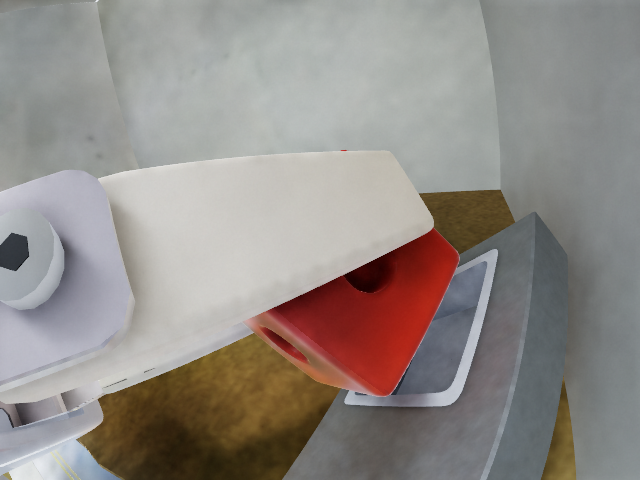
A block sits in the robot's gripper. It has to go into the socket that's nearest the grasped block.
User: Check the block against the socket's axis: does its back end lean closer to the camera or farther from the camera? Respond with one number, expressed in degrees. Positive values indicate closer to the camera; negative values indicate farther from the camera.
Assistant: 0

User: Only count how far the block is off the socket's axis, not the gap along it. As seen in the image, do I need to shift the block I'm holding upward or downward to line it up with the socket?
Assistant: upward

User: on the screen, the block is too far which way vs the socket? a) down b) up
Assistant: a

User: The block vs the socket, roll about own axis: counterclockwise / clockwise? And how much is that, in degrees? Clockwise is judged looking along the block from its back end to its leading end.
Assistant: clockwise, 8°

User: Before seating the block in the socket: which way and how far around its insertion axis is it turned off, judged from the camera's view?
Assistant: clockwise 8°

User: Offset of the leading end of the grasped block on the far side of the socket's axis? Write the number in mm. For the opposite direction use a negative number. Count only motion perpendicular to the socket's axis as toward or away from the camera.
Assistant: -10.3

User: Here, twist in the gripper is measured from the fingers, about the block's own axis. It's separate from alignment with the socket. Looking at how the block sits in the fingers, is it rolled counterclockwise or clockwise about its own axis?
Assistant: clockwise
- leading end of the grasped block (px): (388,329)
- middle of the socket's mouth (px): (420,333)
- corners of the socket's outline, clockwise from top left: (402,299), (488,258), (449,391), (351,395)
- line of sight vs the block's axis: 67°
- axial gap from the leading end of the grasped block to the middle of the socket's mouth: 12.5 mm
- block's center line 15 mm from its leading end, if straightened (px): (339,288)
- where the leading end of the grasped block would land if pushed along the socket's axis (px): (423,358)
